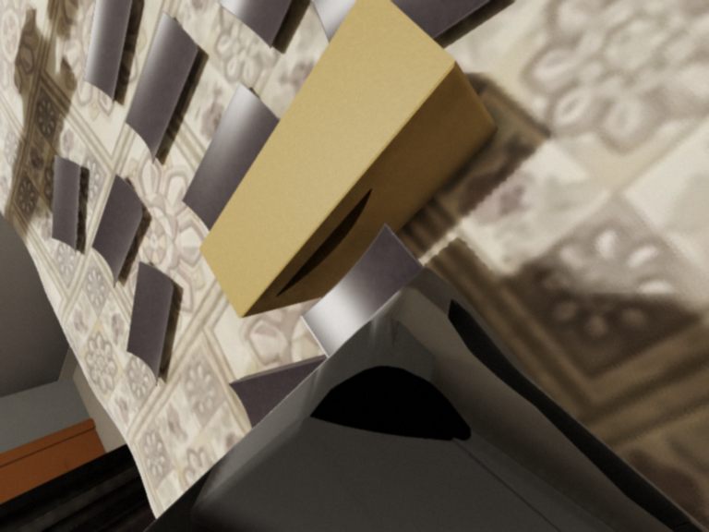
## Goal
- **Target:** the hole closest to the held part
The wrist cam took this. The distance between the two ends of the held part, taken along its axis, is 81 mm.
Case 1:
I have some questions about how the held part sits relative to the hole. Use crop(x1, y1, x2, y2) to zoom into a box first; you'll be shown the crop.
crop(220, 140, 420, 340)
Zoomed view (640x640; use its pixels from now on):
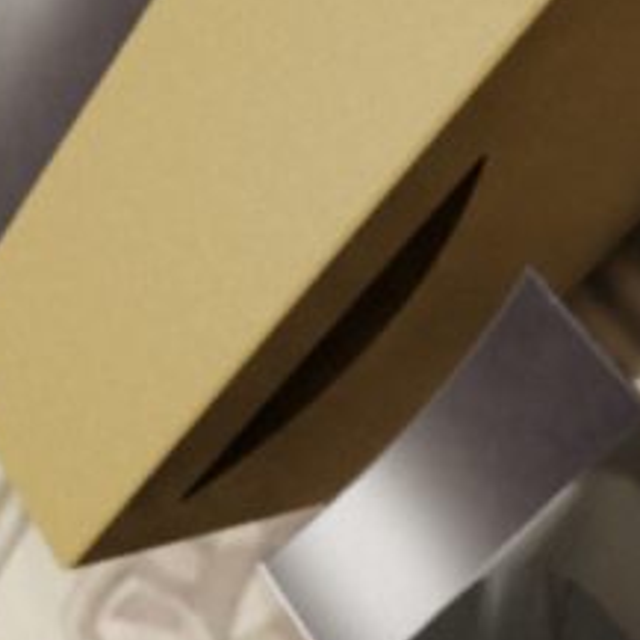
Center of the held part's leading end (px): (395, 425)
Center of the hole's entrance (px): (343, 346)
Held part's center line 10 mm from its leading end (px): (449, 498)
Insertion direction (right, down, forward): [-0.57, -0.77, 0.28]
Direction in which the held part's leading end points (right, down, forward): [-0.58, -0.75, 0.32]
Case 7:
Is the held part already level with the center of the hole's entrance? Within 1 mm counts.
No
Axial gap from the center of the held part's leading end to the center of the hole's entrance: 8 mm
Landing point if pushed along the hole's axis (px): (352, 365)
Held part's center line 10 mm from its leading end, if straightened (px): (449, 499)
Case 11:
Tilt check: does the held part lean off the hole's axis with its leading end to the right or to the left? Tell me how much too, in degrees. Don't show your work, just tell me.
1 degree left
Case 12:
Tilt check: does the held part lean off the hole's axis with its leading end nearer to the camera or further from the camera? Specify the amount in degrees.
2 degrees further
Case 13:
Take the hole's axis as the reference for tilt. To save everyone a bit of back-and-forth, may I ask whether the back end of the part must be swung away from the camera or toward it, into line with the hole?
Away
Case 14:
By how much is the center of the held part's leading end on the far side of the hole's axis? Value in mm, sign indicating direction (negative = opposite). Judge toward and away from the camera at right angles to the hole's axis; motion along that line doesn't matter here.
6
